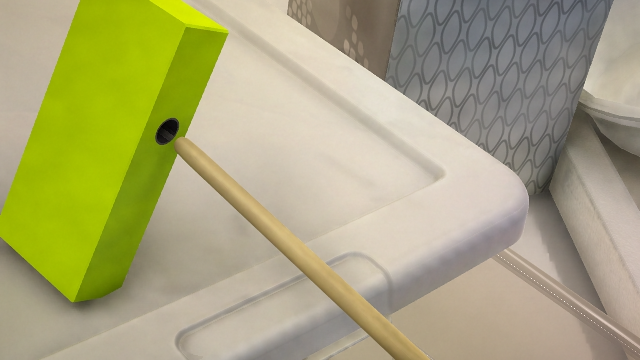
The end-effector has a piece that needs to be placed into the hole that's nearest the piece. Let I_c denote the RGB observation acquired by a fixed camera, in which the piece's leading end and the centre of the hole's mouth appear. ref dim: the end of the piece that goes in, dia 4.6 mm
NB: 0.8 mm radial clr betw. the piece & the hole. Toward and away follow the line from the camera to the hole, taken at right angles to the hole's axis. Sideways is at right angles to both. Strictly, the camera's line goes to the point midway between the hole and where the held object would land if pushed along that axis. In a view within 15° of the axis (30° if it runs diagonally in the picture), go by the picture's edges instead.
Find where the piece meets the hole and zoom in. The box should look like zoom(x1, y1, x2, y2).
zoom(140, 80, 260, 200)
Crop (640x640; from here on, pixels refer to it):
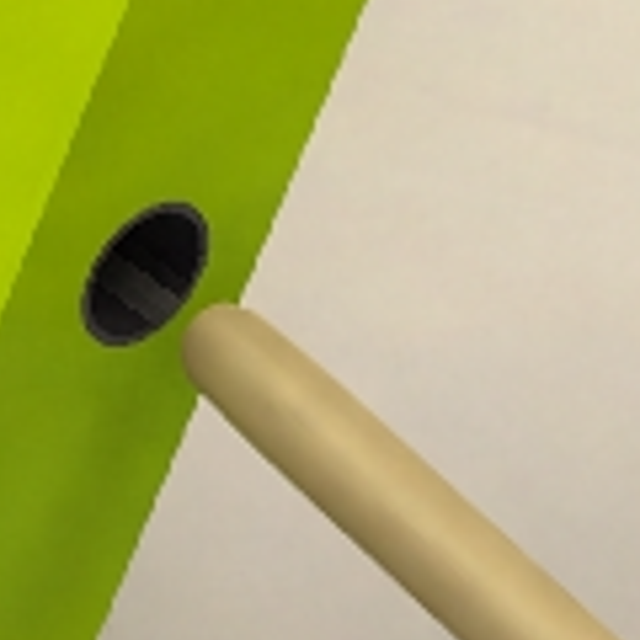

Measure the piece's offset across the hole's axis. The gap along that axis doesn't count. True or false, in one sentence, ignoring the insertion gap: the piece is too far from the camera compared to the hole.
True, it is too far from the camera.

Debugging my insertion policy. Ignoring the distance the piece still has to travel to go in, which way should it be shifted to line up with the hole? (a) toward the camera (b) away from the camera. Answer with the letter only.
a

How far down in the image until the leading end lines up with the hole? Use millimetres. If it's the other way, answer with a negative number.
-0.4

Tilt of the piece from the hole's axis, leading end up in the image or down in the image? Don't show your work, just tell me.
up

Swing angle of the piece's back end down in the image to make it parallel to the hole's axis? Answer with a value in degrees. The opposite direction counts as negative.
-6
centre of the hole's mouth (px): (145, 274)
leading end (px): (208, 333)
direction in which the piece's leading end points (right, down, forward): [-0.68, -0.59, 0.44]
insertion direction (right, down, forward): [-0.73, -0.50, 0.47]
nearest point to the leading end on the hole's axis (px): (189, 306)
